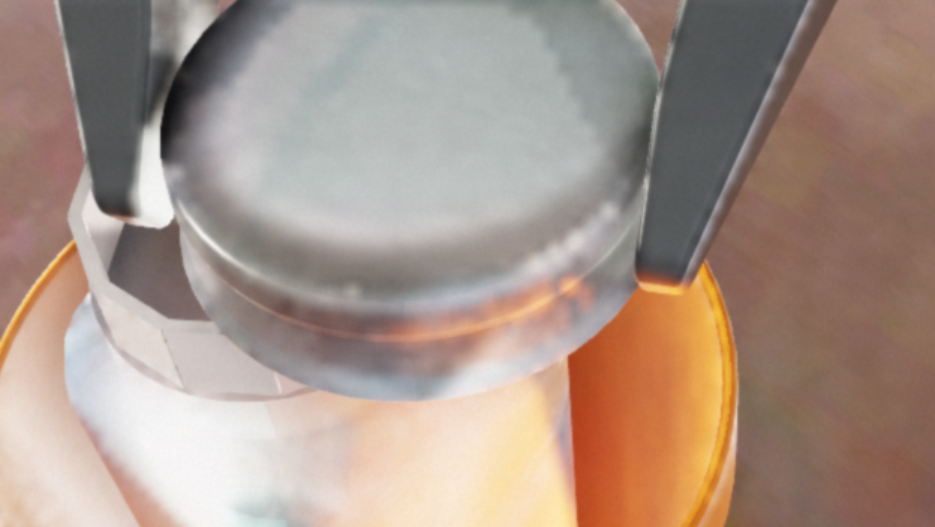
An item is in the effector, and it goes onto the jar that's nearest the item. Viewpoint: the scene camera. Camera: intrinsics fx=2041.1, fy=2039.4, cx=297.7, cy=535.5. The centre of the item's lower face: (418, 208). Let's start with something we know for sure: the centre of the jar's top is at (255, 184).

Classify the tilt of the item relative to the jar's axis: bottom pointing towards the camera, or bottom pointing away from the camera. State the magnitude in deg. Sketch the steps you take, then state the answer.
Bottom at (418, 208)
10 mm back along its center line: (409, 128)
If it were straight, that would be at (401, 129)
The difference has a component of 1.8 px towards the camera
At about 8.7 px/mm, that's 1.8 / 8.7 = 0.2 mm
Its back end leans asin(0.2 / 10) = 1° that way, so its bottom points away from the camera
So: 1 degree away

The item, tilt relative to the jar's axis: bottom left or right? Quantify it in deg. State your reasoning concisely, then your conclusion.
Bottom at (418, 208)
10 mm back along its center line: (409, 128)
If it were straight, that would be at (401, 129)
The difference has a component of 7.9 px right
At about 12.07 px/mm, that's 7.9 / 12.07 = 0.7 mm
Its back end leans asin(0.7 / 10) = 4° that way, so its bottom points left
So: 4 degrees left

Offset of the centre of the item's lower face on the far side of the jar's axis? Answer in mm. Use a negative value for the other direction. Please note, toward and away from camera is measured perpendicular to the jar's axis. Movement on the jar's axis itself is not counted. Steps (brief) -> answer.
Bottom at (418, 208), jar at (255, 184)
Gap along the axis ≈ 4.2 mm
Pushed straight on, it lands at (425, 240)
Its miss has a component of 99.8 px towards the camera
Scale that way ≈ 8.15 px/mm
Offset = 99.8 / 8.15 = 12.2 mm
So: -12.2
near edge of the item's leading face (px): (474, 397)
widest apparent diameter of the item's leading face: 485 px
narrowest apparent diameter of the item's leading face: 364 px
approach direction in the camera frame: [0.19, 0.53, 0.82]
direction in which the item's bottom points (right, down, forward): [0.13, 0.53, 0.84]
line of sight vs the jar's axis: 44 degrees
